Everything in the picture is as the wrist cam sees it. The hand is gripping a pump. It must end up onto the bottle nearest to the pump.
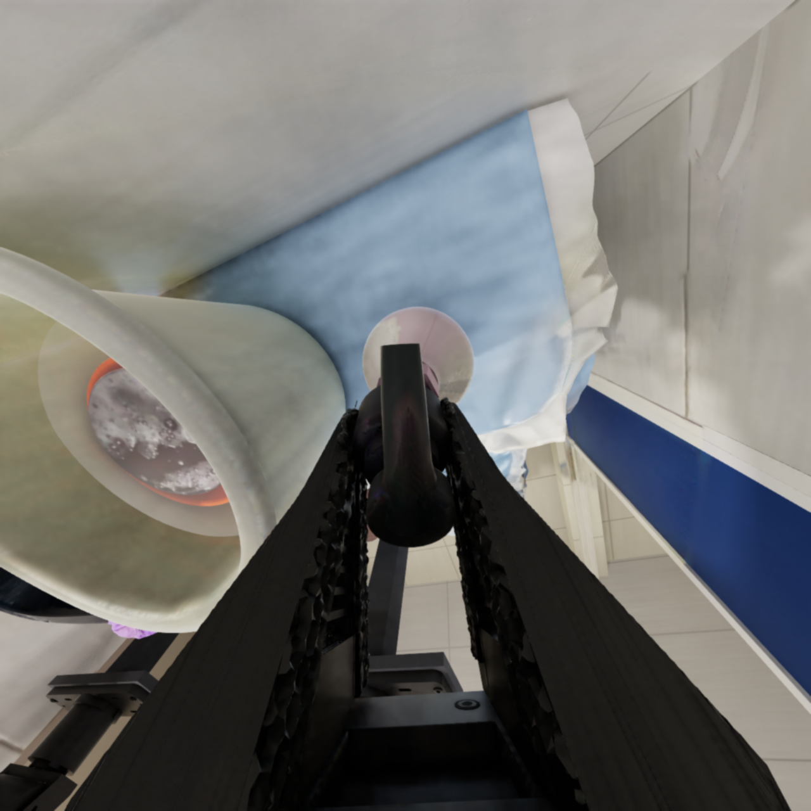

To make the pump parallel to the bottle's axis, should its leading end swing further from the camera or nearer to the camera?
further

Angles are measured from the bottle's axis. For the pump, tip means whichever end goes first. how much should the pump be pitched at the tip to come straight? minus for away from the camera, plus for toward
-5°

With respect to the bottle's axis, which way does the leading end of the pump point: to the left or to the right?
left

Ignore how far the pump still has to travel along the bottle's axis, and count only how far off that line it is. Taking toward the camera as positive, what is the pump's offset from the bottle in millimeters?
-3.6 mm

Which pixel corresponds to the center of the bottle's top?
(405, 399)

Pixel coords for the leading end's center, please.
(401, 420)

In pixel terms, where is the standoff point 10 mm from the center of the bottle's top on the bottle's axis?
(402, 409)

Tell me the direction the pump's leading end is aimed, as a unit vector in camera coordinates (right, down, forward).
[-0.02, -0.50, 0.86]

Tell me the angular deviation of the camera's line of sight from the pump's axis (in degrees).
33

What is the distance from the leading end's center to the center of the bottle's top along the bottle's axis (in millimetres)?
11.1

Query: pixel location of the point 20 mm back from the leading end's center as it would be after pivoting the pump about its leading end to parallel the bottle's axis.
(392, 451)

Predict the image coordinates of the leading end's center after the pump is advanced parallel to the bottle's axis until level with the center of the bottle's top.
(405, 408)

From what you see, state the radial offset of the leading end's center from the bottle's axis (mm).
3.7
